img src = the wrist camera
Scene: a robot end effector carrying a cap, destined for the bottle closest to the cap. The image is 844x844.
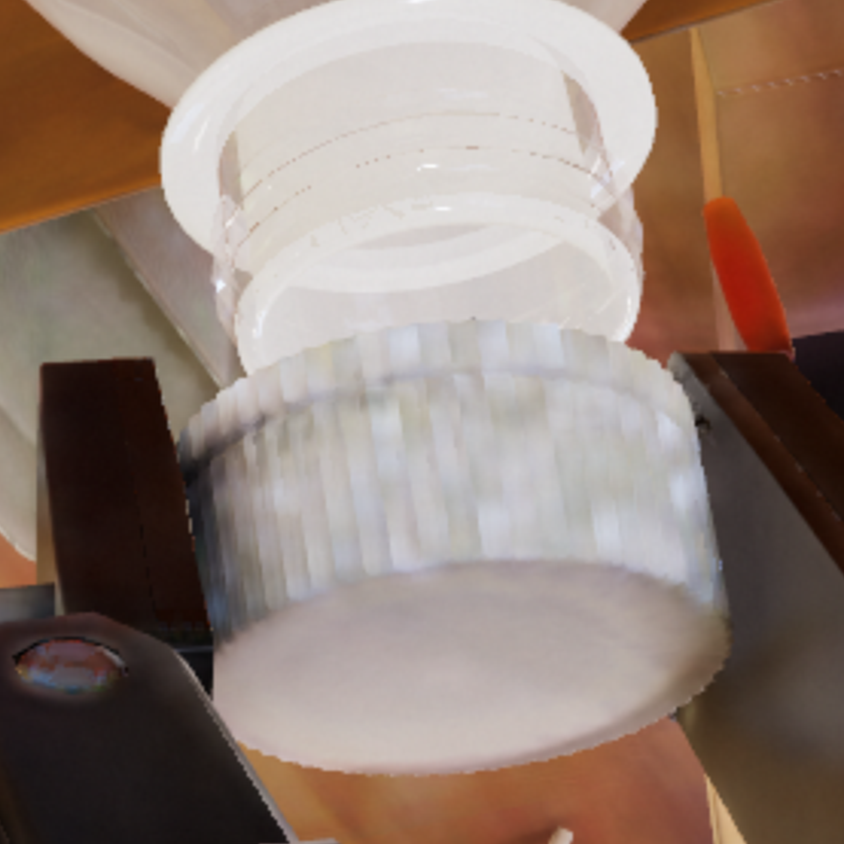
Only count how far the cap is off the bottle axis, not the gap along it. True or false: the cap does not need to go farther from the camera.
False
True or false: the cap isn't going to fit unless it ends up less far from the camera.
False
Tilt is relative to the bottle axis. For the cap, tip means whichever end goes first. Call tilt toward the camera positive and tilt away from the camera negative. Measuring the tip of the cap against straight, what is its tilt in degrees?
+2°
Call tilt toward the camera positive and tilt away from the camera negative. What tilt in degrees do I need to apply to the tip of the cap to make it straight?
-2°
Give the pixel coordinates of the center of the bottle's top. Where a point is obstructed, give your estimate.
[437, 328]
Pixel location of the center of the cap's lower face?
[425, 448]
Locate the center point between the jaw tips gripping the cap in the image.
[401, 501]
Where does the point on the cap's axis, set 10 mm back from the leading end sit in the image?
[450, 603]
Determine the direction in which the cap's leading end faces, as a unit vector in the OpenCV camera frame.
[-0.03, -0.82, 0.57]
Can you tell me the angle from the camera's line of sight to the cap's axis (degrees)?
62°
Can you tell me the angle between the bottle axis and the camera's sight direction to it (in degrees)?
58°
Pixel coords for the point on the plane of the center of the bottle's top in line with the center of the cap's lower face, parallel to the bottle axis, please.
[399, 288]
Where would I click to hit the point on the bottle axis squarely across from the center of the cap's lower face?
[464, 487]
